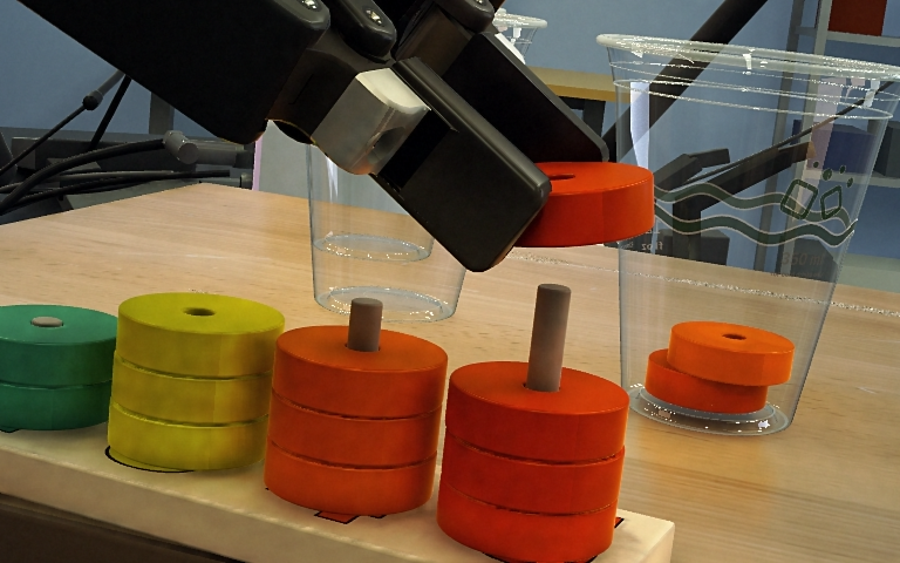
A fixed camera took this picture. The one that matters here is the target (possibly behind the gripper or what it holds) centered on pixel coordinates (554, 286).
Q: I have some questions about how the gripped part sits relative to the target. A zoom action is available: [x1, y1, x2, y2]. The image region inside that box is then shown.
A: [420, 120, 740, 440]
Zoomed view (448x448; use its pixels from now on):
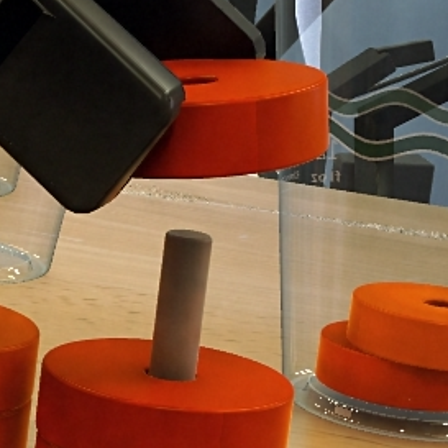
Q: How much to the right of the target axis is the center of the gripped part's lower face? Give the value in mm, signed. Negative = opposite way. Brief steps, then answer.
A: Lower end at (194, 152), target at (189, 233)
Gap along the axis ≈ 13.0 mm
Pushed straight on, it lands at (183, 243)
Its miss has a component of 4.9 px to the left
Scale that way ≈ 7.1 px/mm
Offset = 4.9 / 7.1 = 0.7 mm
=> -0.7
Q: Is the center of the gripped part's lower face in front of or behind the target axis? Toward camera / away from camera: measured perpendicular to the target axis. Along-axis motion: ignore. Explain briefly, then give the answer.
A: Lower end at (194, 152), target at (189, 233)
Gap along the axis ≈ 13.0 mm
Pushed straight on, it lands at (183, 243)
Its miss has a component of 10.9 px toward the viewer
Scale that way ≈ 1.4 px/mm
Offset = 10.9 / 1.4 = 7.8 mm
=> in front
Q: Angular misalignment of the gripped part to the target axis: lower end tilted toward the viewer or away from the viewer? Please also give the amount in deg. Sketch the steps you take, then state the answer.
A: If it were straight, the gripped part would be seen about 81° from end-on
It's seen about 79° from end-on
Its tail end leans 81 - 79 = 2° toward the viewer, so its lower end points away from the viewer
=> away, 2°
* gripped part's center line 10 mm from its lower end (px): (192, 80)
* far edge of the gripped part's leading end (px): (197, 127)
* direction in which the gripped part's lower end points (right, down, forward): [0.05, 0.97, 0.23]
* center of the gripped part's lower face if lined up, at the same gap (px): (200, 144)
